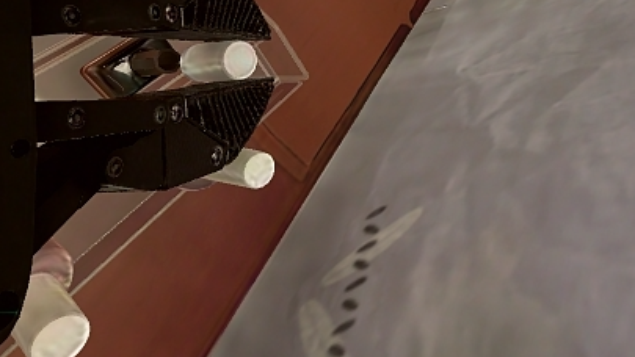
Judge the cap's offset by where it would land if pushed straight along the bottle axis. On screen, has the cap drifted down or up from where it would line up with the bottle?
Down
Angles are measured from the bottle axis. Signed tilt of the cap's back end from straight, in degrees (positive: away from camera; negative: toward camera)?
+5°
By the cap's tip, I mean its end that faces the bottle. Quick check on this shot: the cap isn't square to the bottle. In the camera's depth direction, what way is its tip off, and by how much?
Toward the camera, 5°
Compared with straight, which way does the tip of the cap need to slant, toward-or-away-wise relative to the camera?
Away from the camera
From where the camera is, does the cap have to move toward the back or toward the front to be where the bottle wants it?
front
